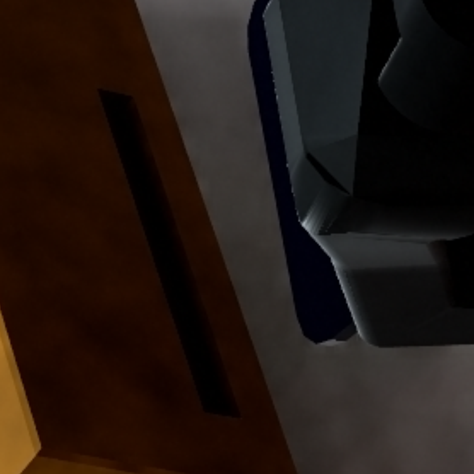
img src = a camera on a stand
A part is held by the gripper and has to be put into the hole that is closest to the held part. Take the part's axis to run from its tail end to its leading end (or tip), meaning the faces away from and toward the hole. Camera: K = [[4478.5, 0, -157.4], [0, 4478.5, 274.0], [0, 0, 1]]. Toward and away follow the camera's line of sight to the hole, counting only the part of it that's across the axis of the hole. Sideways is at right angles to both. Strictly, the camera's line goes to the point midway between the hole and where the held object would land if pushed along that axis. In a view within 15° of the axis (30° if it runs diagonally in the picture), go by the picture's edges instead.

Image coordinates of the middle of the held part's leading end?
(279, 182)

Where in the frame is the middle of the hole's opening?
(167, 249)

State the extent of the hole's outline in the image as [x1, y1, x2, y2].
[97, 88, 241, 418]

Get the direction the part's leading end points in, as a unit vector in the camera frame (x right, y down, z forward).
[-0.44, 0.44, 0.78]

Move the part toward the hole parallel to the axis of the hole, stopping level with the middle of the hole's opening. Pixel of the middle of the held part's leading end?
(222, 248)

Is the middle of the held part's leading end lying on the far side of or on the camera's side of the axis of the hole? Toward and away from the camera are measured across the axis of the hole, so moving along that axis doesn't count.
far side

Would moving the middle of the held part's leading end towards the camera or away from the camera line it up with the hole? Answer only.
towards

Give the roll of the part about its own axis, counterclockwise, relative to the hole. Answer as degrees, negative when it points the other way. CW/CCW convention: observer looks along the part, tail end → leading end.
1

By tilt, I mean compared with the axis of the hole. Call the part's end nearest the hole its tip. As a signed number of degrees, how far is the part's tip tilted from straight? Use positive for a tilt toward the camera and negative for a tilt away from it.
-13°
